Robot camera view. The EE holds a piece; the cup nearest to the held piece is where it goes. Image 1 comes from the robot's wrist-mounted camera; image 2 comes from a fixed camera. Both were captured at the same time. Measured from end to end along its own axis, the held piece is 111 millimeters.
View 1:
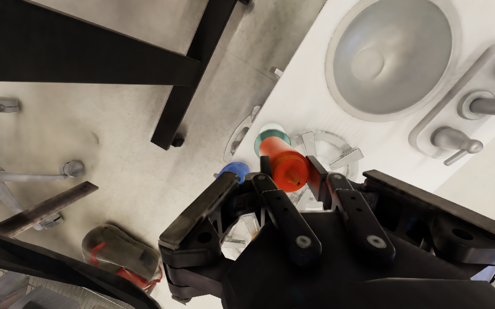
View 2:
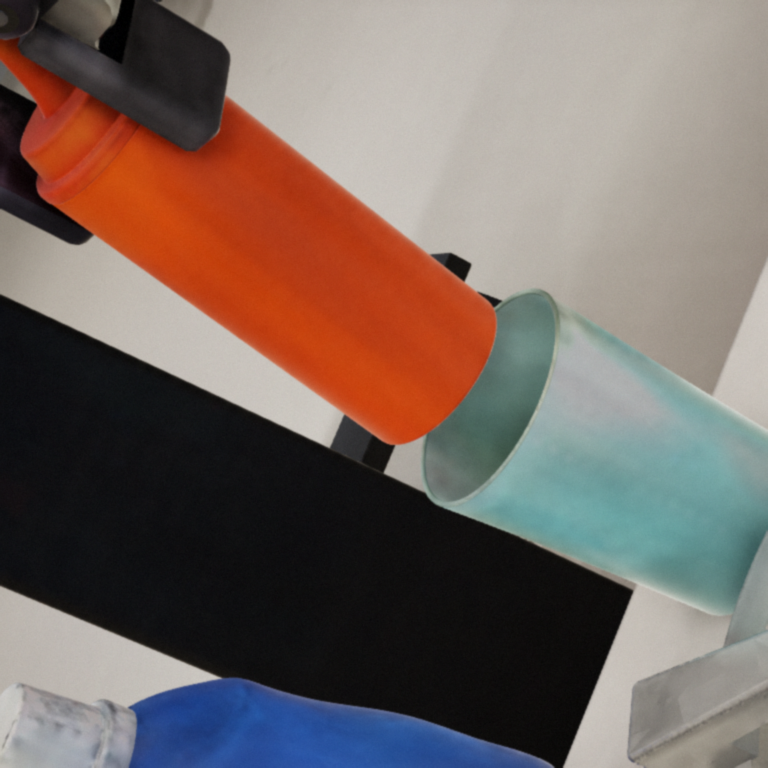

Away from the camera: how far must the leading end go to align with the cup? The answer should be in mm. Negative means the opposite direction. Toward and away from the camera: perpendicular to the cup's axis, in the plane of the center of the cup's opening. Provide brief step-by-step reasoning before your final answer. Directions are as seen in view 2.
View 2: leading end at [437, 372], cup at [487, 396]
View 1: leading end at [272, 150], cup at [272, 147]
Let g be the gap along the axis, d the offset away from view 2's camera, and s the offset downward in view 2
s ≈ 0.3 mm
In view 2 it looks 10.6 mm out along the axis: 0.91 g + 0.41 d = 10.6
In view 1 it looks 3.9 mm out along the axis: 0.28 g - 0.67 d + 0.69 s = 3.9
Solving: g = 11.9 mm, d = -0.5 mm
So: 0.5
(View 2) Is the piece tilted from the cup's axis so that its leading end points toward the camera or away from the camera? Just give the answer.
Away
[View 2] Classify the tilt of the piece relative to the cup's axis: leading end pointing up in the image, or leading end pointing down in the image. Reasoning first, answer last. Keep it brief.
Leading end at [437, 372]
50 mm back along its center line: [241, 225]
If it were straight, that would be at [215, 261]
The difference has a component of 43.6 px up in the image
At about 5.4 px/mm, that's 43.6 / 5.4 = 8.1 mm
Its tail end leans asin(8.1 / 50) = 9° that way, so its leading end points down in the image
So: Down
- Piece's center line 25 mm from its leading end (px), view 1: [276, 155]
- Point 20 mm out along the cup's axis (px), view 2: [402, 353]
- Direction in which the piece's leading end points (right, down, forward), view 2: [0.73, 0.54, 0.41]
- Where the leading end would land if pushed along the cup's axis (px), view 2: [487, 397]
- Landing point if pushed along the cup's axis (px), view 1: [272, 147]
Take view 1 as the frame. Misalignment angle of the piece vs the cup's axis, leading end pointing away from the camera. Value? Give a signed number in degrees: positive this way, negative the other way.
5
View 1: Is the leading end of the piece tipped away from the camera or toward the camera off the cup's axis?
Away
